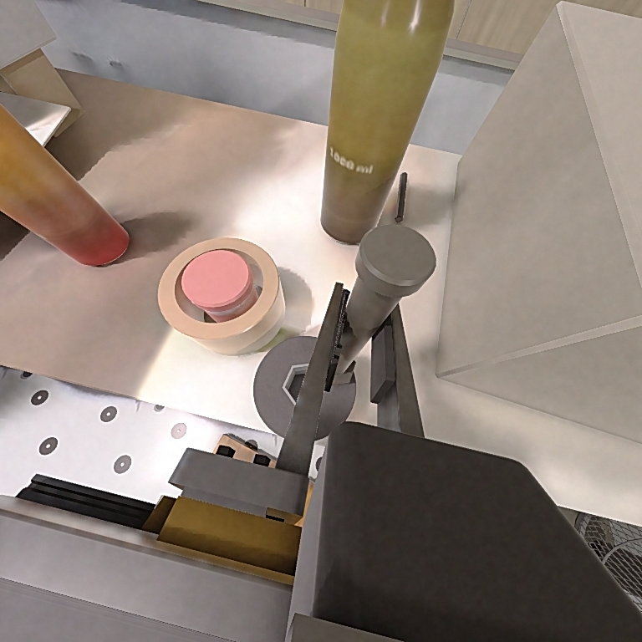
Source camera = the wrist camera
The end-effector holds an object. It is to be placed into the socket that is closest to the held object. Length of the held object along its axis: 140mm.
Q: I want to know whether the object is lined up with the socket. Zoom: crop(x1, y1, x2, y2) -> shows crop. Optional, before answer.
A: crop(240, 280, 390, 430)
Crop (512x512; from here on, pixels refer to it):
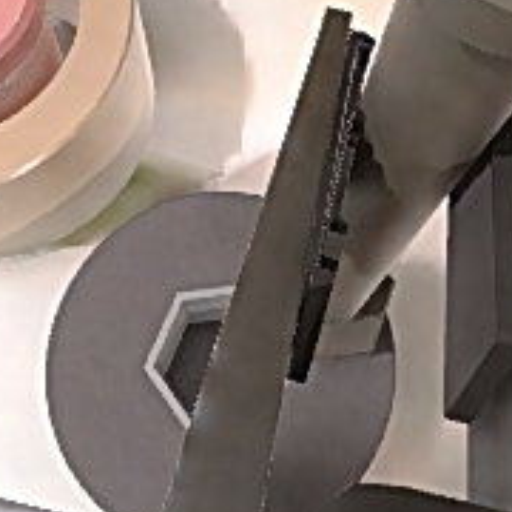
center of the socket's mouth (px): [223, 356]
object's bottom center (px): [324, 296]
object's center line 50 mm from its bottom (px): [361, 234]
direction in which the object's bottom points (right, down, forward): [-0.08, 0.42, 0.91]

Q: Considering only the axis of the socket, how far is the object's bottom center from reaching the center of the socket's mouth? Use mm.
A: Unclear from nearly end-on: roughly 7 to 28 mm. A side view would settle it.
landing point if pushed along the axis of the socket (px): [319, 304]

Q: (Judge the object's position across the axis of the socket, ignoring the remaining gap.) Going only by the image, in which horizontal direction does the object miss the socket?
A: Rightward

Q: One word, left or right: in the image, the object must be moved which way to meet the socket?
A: left

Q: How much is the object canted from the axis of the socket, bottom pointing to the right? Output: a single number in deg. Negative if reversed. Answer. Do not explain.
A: -1

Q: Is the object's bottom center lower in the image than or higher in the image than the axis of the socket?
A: higher

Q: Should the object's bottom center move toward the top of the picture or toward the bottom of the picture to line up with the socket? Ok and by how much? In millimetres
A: down, 13.2 mm
